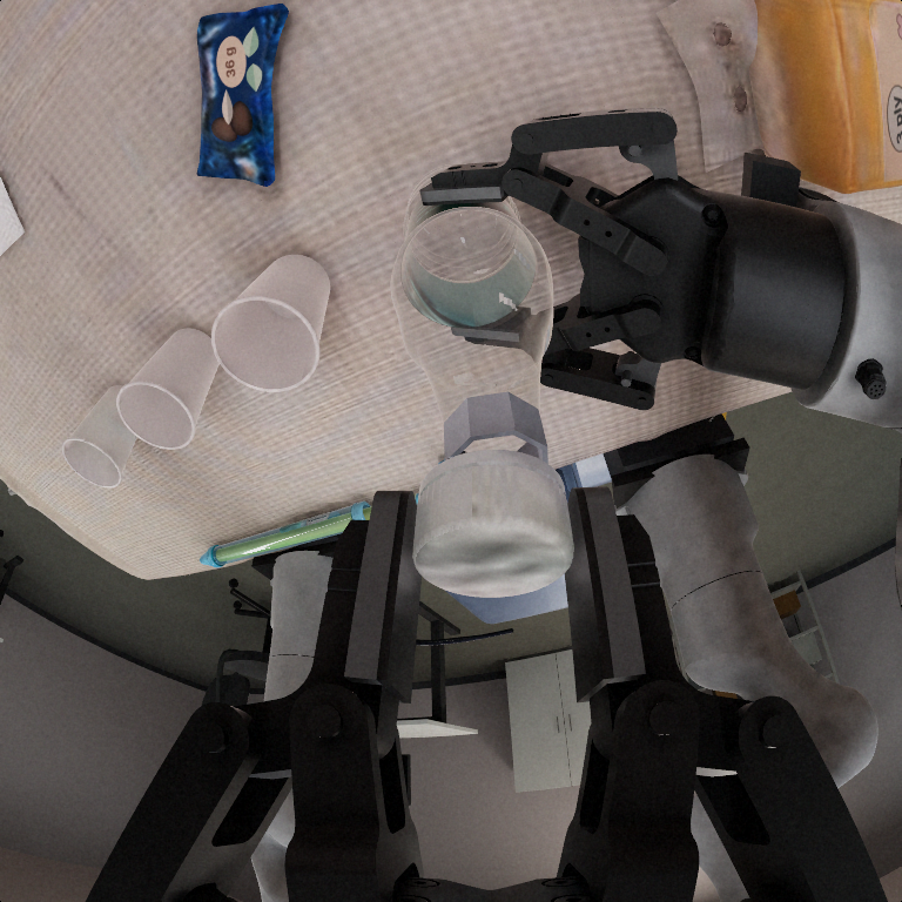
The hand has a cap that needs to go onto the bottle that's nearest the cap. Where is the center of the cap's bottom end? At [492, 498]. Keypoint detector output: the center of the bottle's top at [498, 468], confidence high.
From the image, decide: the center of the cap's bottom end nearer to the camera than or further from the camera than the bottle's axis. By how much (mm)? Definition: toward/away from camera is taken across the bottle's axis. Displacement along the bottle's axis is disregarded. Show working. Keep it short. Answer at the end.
Leading end at [492, 498], bottle at [498, 468]
Gap along the axis ≈ 12.3 mm
Pushed straight on, it lands at [487, 455]
Its miss has a component of 14.6 px nearer to the camera
Scale that way ≈ 2.74 px/mm
Offset = 14.6 / 2.74 = 5.3 mm
=> 5.3 mm nearer

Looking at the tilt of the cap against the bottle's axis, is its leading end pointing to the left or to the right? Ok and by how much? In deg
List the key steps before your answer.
Leading end at [492, 498]
10 mm back along its center line: [493, 538]
If it were straight, that would be at [496, 538]
The difference has a component of 3.4 px to the left
At about 4.97 px/mm, that's 3.4 / 4.97 = 0.7 mm
Its rear end leans asin(0.7 / 10) = 4° that way, so its leading end points to the right
=> 4 degrees right

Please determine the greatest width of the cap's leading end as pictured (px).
145

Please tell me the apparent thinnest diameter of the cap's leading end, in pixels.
87

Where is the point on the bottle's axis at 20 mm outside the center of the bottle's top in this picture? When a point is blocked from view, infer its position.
[507, 540]

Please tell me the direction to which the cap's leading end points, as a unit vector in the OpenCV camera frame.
[0.03, -0.74, 0.67]

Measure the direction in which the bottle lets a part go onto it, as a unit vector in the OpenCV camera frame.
[-0.03, -0.74, 0.67]

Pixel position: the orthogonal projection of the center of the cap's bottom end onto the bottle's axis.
[504, 510]
